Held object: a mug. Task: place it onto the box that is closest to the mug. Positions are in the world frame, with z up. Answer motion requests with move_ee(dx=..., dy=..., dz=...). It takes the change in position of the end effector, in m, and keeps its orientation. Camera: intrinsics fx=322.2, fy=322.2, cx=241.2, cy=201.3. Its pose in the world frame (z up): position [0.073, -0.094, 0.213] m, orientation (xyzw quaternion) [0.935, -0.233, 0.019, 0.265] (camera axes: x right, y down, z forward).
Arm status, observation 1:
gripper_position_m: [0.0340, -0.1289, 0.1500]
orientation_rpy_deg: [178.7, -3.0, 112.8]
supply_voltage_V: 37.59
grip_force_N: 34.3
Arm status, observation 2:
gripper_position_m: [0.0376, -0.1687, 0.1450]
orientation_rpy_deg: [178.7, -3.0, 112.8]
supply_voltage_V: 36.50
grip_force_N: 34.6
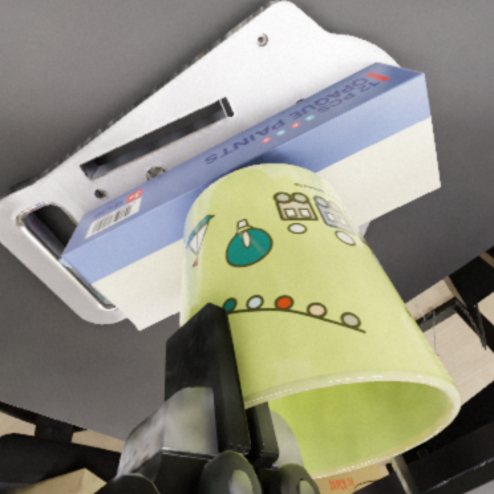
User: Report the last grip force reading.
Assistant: 34.6 N
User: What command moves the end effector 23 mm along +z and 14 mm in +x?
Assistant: move_ee(dx=0.0140, dy=0.0000, dz=0.0230)
